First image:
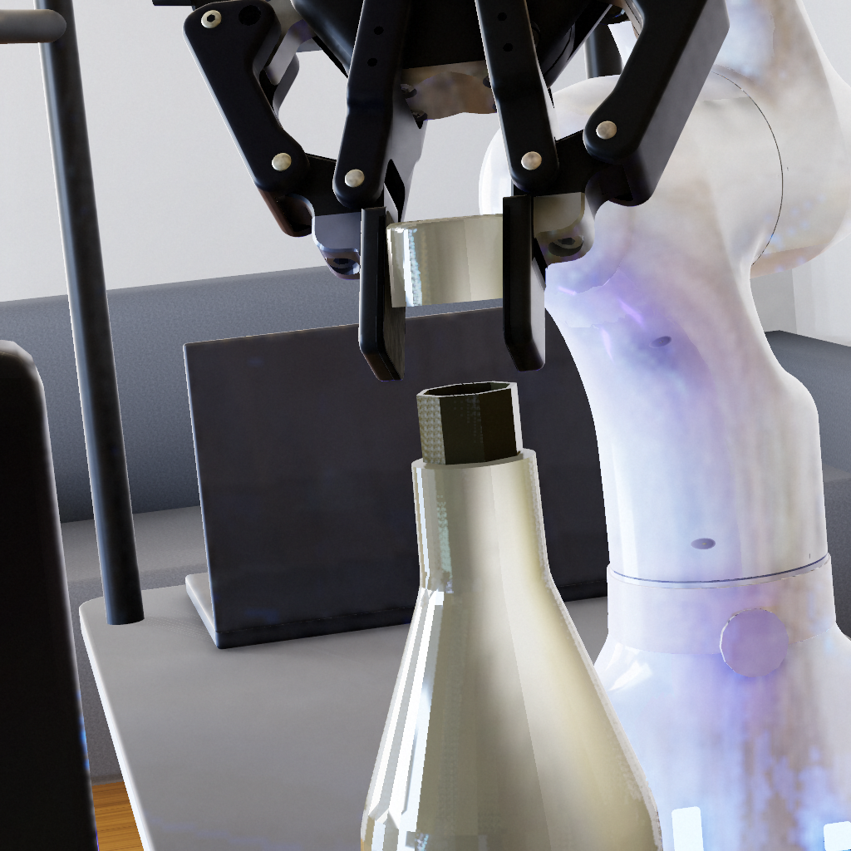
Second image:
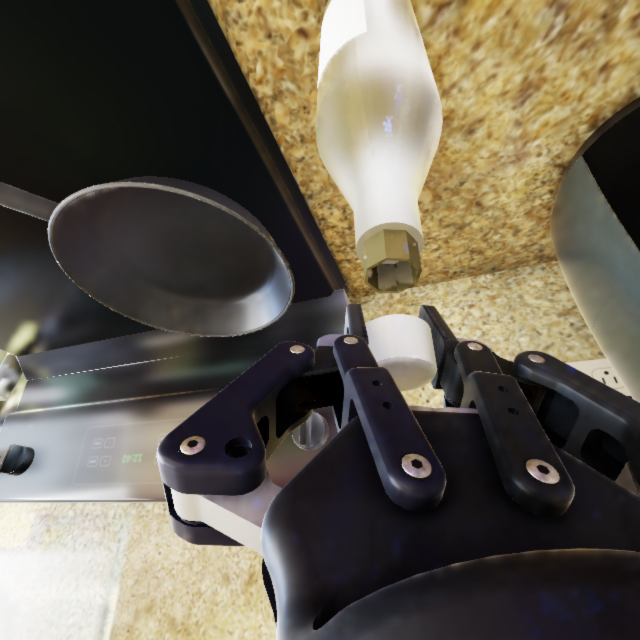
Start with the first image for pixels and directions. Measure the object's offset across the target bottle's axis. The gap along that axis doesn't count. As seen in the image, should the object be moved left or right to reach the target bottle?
Right
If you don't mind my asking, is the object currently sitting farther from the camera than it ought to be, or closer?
closer
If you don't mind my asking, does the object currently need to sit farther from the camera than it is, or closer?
farther
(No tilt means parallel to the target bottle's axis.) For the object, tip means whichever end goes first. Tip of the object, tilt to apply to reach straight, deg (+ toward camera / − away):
-4.0°
